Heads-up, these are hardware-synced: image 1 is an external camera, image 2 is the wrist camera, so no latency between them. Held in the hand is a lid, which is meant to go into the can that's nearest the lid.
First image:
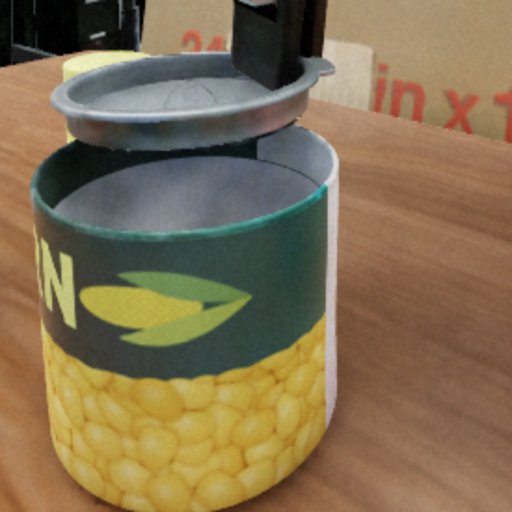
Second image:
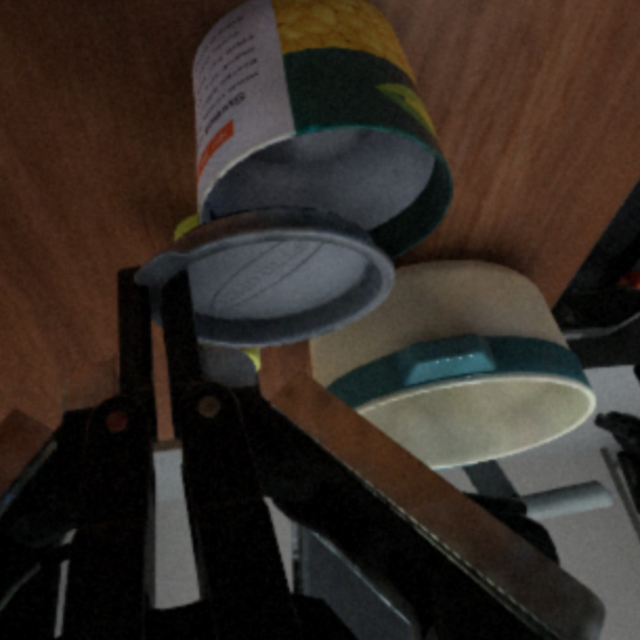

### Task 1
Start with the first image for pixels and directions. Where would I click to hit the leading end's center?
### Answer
(191, 111)
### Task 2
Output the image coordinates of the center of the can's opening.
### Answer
(190, 160)
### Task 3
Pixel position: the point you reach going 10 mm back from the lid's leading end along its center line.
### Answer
(189, 73)
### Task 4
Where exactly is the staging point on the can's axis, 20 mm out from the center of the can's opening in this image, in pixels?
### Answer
(188, 71)
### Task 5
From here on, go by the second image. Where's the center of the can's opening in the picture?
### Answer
(326, 213)
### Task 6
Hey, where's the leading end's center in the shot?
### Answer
(265, 268)
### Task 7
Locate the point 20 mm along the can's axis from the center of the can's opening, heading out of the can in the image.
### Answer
(340, 282)
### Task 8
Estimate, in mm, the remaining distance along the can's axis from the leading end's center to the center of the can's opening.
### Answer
3.1 mm
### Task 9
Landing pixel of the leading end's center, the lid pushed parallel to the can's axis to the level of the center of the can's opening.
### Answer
(264, 258)
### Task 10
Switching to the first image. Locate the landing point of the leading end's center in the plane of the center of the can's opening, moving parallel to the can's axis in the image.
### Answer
(191, 123)
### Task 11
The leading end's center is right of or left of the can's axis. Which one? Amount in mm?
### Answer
Right, 0.4 mm
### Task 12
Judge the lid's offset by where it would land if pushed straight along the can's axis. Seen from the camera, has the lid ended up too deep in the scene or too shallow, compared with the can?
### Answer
Too deep
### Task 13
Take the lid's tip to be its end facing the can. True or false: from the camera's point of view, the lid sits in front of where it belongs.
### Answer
False
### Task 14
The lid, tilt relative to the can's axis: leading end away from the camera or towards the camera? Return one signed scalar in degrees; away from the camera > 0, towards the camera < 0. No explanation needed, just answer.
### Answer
-0.9
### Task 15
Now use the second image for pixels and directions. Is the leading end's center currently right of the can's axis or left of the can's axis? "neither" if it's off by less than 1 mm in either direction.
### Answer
Left
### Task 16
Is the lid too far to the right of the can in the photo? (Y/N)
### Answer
N
